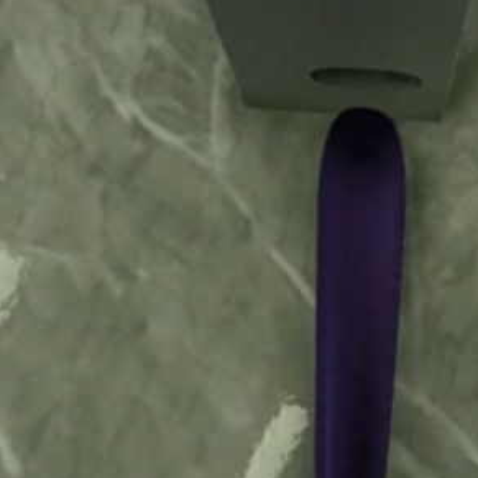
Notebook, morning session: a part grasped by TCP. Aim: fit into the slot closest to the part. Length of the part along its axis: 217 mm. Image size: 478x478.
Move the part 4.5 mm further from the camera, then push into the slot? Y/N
No. Tilt the part's back end 8 degrees further from the camera, pivoting on its leading end. Then make that move, and guide it straight in.
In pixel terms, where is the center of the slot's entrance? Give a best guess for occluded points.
(366, 79)
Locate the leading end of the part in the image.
(364, 109)
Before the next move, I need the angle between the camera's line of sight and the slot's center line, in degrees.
67
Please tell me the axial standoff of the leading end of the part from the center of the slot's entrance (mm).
7.5
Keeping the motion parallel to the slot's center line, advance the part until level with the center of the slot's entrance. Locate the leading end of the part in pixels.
(366, 69)
